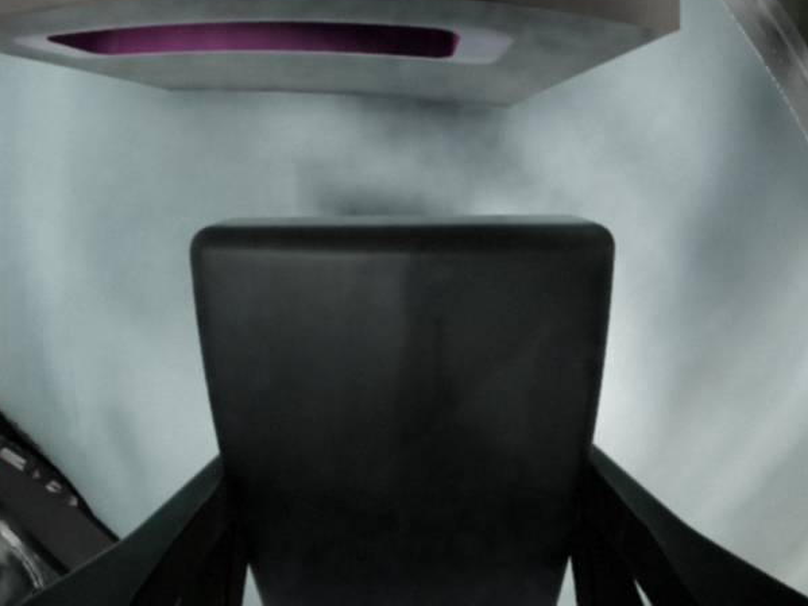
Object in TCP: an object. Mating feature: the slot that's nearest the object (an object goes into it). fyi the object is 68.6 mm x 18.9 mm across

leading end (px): (401, 219)
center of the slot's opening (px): (237, 38)
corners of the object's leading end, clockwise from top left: (186, 228), (225, 215), (580, 211), (617, 225)
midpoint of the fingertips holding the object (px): (406, 483)
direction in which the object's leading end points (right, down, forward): [-0.01, -0.99, -0.13]
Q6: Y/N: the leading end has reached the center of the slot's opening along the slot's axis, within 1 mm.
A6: no
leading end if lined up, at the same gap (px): (225, 209)
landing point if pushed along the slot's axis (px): (414, 49)
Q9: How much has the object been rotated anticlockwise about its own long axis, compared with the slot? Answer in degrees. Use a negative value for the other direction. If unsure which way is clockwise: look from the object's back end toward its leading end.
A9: -0.4
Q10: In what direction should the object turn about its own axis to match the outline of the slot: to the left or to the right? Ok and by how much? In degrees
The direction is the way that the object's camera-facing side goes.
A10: left, 0.4°
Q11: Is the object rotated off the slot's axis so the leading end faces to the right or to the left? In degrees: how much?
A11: left, 4.6°
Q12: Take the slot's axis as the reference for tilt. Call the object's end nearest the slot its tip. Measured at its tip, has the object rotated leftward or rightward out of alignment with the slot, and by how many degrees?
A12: Leftward, 4.6°
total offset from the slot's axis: 28.8 mm
